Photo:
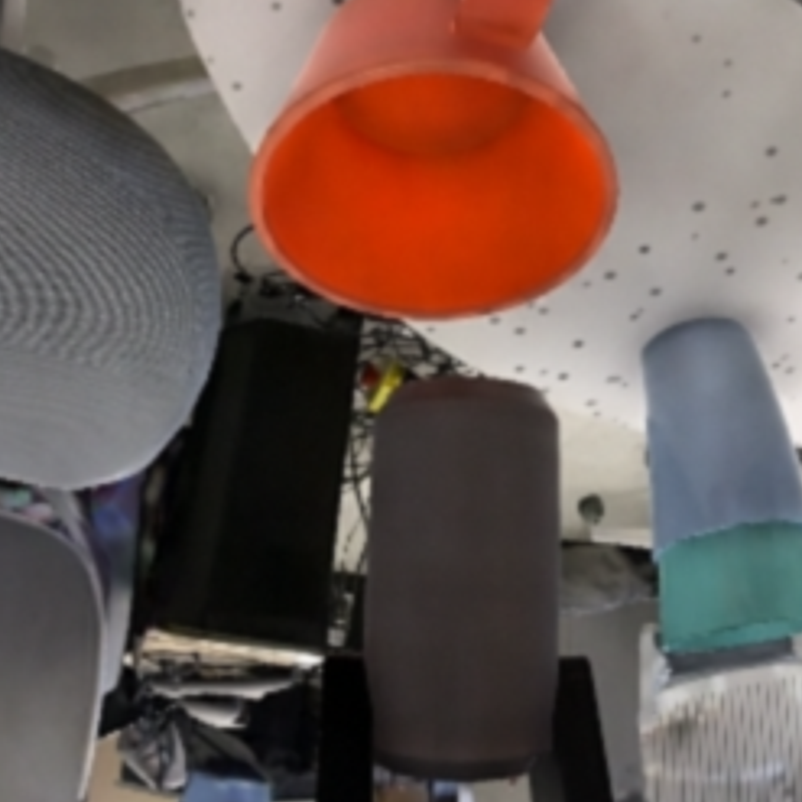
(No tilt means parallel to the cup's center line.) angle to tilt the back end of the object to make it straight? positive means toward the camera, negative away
+14°
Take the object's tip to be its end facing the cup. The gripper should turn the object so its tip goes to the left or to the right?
So the tip goes to the left.
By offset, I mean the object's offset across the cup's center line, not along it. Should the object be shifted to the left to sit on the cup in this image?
Yes
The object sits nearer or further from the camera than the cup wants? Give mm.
Further, 12.7 mm.
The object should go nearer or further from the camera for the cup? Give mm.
Nearer, 12.7 mm.
